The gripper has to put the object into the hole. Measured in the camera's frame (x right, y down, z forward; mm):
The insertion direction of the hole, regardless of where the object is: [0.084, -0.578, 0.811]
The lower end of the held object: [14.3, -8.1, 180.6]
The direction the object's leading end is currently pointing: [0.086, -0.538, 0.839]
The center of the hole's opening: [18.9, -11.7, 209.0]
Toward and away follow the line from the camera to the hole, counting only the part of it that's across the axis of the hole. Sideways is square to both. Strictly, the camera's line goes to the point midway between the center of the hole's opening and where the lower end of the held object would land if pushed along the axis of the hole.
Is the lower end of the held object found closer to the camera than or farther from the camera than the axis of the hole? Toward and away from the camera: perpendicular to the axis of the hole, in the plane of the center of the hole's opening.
Closer
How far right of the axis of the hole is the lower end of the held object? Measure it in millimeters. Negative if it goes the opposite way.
-2.1
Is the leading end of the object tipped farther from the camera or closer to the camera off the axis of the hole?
Farther
